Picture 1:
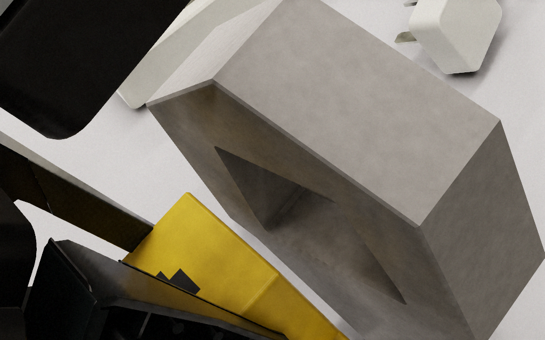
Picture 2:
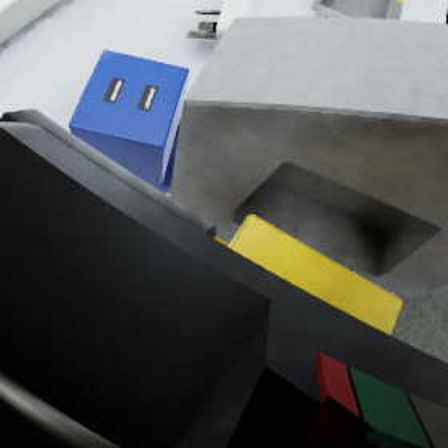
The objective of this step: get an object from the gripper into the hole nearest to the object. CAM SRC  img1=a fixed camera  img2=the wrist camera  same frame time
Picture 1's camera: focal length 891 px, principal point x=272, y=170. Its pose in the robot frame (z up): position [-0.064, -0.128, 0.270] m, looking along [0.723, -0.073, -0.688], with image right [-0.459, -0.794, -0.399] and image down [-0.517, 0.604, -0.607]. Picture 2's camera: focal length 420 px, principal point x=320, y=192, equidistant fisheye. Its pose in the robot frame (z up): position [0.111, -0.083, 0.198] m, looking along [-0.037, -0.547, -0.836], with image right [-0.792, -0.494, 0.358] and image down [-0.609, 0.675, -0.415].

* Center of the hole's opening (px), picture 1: x=303, y=221
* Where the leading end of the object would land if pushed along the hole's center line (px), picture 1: x=300, y=228
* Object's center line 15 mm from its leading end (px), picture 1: x=232, y=307
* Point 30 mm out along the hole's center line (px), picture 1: x=232, y=308
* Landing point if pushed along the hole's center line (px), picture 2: x=315, y=229
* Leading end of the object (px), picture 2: x=304, y=272
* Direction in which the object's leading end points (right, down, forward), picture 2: [0.41, -0.79, 0.45]
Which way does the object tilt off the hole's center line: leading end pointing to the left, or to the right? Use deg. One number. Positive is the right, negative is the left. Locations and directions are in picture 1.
3
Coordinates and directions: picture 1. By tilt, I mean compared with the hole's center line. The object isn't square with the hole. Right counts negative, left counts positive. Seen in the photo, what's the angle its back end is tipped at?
3°
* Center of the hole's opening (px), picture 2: x=333, y=228
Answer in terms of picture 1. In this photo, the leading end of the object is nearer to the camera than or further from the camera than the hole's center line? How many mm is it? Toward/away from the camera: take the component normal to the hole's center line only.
Further, 6 mm
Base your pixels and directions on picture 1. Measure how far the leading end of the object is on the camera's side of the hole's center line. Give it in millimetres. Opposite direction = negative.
-6
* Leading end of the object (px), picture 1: x=269, y=266
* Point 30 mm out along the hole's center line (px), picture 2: x=308, y=327
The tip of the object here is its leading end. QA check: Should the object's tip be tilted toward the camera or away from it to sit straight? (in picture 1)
The tip should be tilted 11° away from the camera.
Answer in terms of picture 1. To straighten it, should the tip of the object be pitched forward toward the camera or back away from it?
The tip should be pitched back away from the camera.
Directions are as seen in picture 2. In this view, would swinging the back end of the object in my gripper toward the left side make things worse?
Yes
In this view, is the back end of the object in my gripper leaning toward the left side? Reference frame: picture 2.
Yes
